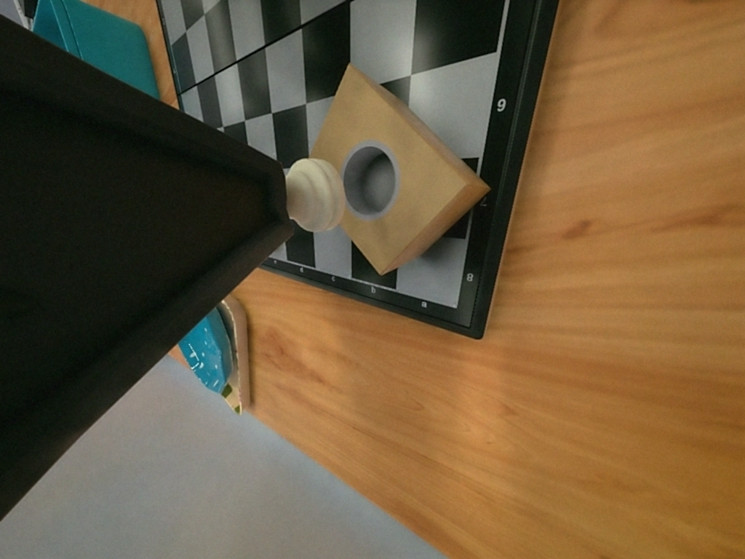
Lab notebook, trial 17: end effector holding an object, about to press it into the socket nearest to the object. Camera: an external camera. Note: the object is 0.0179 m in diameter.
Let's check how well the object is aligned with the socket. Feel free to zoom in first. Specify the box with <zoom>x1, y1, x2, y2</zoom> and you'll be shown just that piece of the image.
<zoom>240, 120, 430, 310</zoom>
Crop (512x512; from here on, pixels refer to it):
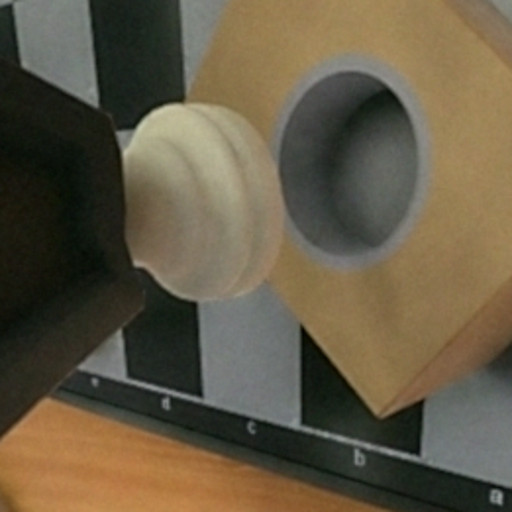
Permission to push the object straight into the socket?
Not yet. Tilt the object's tail end 3 degrees up in the image and 3 degrees closer to the camera, pivoting on its leading end. Shift the object 4.7 mm up in the image. Then guide it straight in.
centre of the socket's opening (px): [343, 168]
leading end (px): [220, 206]
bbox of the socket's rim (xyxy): [278, 70, 417, 256]
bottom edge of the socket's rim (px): [339, 256]
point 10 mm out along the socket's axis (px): [291, 162]
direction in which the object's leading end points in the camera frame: [0.60, -0.31, 0.74]
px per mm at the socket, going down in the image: 8.7
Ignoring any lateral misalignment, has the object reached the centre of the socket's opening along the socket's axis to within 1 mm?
no
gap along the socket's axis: 21.5 mm
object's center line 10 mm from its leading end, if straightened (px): [137, 204]
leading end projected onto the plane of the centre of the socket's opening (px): [344, 207]
